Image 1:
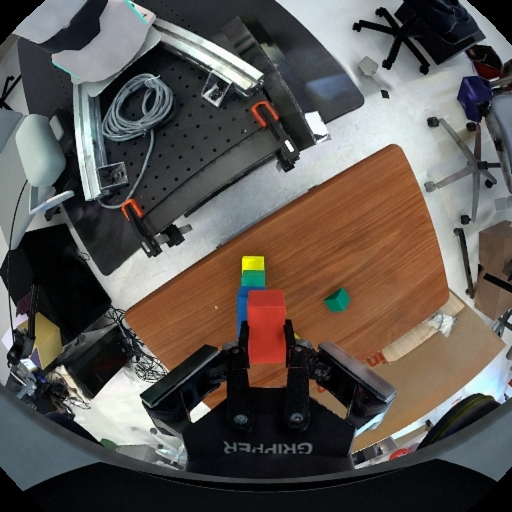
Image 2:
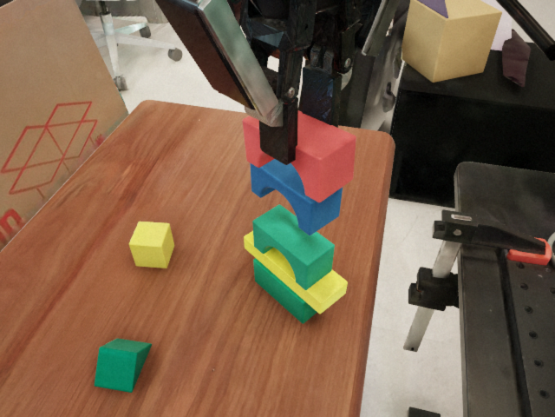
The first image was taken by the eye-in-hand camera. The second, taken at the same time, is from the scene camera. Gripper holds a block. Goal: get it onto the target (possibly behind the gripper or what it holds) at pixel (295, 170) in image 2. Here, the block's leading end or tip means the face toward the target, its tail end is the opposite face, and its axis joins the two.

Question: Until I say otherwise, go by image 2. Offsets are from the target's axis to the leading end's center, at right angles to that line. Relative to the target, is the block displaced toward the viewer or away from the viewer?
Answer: Toward the viewer
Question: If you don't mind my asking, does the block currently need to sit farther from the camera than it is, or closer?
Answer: farther
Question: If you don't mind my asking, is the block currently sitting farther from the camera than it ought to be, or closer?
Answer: closer
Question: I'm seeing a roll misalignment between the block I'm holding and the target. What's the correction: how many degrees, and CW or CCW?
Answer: 3° CW
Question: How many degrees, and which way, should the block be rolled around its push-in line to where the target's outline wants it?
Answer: 3° clockwise.
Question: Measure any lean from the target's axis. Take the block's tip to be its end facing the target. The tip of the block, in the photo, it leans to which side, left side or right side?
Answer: right
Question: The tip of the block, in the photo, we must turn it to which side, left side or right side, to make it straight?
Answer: left
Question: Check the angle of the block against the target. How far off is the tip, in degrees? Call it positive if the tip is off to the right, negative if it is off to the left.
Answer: +2°
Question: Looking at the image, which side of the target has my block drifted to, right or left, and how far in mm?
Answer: Right, 1.9 mm
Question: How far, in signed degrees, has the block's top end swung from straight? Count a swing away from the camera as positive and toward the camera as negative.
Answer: +2°
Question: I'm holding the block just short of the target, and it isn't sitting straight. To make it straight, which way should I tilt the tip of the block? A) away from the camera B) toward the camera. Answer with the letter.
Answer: A
